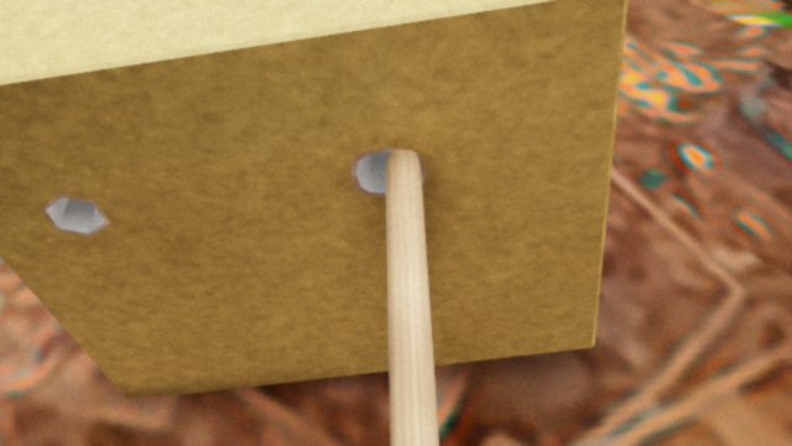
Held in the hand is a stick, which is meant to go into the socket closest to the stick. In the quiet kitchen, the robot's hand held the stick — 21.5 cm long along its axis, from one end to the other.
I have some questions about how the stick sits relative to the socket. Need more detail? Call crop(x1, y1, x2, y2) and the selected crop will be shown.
crop(280, 70, 520, 310)
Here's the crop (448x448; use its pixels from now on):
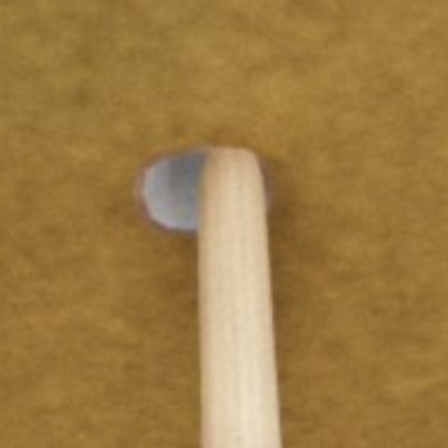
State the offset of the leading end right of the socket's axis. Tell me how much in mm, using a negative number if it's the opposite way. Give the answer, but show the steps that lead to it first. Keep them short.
Leading end at (229, 165), socket at (203, 192)
Gap along the axis ≈ 0.2 mm
Pushed straight in, it lands at (229, 163)
Its miss has a component of 28.2 px right
Scale that way ≈ 12.48 px/mm
Offset = 28.2 / 12.48 = 2.3 mm
Answer: +2.3
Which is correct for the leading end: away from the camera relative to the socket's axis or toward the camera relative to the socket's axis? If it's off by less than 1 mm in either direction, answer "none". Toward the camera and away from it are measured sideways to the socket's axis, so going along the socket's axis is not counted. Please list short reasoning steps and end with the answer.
Leading end at (229, 165), socket at (203, 192)
Gap along the axis ≈ 0.2 mm
Pushed straight in, it lands at (229, 163)
Its miss has a component of 26.7 px toward the camera
Scale that way ≈ 8.88 px/mm
Offset = 26.7 / 8.88 = 3.0 mm
Answer: Toward
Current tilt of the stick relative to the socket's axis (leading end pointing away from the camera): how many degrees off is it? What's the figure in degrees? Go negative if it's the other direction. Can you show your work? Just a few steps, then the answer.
If it were straight, the stick would be seen about 45° from end-on
It's seen about 44° from end-on
Its rear end leans 45 - 44 = 1° toward the camera, so its leading end points away from the camera
Answer: +1
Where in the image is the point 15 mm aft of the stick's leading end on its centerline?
(235, 311)
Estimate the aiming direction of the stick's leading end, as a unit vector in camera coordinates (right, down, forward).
[-0.02, -0.75, 0.66]
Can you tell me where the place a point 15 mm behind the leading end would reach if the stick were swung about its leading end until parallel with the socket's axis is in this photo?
(240, 312)
